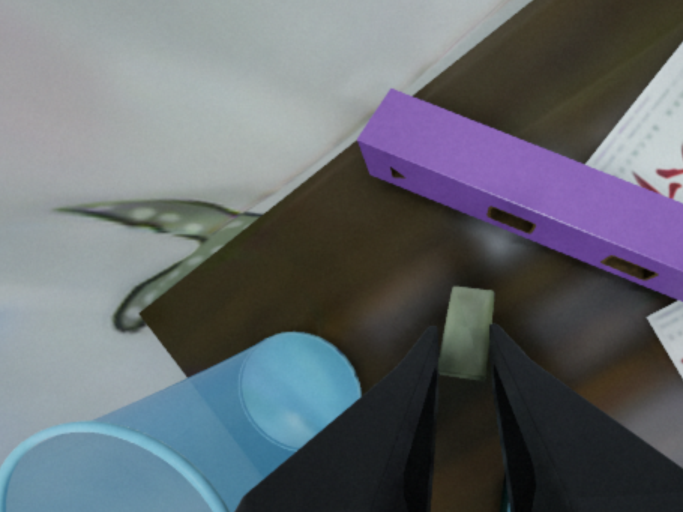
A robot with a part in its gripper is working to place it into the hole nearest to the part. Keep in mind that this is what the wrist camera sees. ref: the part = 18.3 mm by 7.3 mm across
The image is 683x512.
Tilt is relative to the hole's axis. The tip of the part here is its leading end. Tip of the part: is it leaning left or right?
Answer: Left.
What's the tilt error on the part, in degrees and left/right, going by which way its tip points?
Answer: 13° left
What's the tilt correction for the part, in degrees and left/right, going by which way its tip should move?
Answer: 13° right
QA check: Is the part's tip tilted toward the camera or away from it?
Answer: The tip is tilted 13° away from the camera.
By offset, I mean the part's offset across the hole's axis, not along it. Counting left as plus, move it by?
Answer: -3.5 mm
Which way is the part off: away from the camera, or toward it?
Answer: away
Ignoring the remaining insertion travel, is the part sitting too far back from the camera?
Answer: Yes.
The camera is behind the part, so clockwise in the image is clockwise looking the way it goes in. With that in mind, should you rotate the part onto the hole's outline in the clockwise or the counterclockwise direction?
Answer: Rotate it in the clockwise direction.
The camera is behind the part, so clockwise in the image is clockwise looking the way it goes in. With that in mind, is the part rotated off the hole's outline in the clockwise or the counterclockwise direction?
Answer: It's rotated off in the counterclockwise direction.
